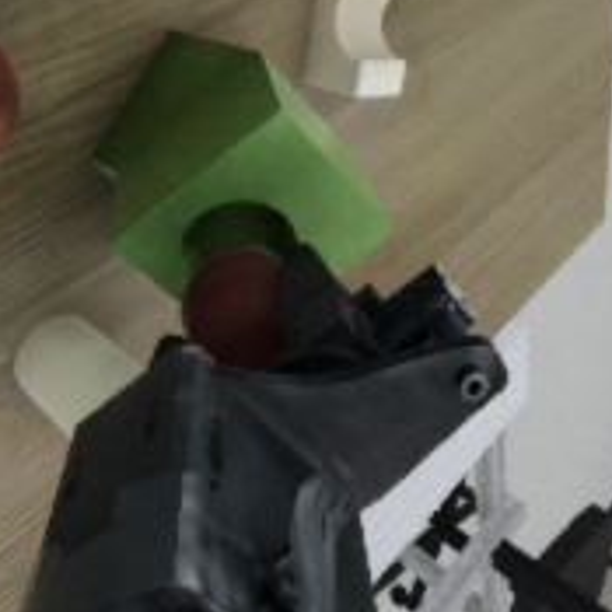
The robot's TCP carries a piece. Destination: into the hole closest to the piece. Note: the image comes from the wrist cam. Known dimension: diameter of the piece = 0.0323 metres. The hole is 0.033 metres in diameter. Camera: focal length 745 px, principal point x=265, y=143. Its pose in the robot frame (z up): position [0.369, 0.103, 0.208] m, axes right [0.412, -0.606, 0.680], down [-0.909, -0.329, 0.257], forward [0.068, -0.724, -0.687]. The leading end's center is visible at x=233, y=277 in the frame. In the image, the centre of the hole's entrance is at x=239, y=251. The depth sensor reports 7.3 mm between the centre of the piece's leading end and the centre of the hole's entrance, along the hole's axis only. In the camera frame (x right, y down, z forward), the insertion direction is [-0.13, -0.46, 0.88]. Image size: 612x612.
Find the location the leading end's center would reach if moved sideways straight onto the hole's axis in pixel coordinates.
x=241, y=267
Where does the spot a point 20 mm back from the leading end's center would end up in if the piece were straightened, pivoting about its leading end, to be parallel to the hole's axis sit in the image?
x=240, y=327
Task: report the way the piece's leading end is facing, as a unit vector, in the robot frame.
[0.43, -0.26, -0.86]
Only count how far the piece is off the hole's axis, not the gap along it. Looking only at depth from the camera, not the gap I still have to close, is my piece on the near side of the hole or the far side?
It's on the far side.
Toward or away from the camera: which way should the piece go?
Toward the camera
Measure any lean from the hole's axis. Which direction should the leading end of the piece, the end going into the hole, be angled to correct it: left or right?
right
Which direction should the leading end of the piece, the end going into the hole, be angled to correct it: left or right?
right
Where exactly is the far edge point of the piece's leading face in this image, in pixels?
x=237, y=311
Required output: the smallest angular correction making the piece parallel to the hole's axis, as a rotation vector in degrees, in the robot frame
[-8, -1, -4]
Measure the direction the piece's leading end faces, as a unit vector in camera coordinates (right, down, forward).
[-0.25, -0.53, 0.81]
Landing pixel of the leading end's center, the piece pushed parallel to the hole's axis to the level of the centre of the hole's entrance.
x=230, y=261
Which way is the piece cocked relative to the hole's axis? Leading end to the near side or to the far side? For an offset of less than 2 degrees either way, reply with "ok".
Near side
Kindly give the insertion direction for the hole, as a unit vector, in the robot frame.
[0.43, -0.41, -0.81]
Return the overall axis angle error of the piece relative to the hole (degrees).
9.1
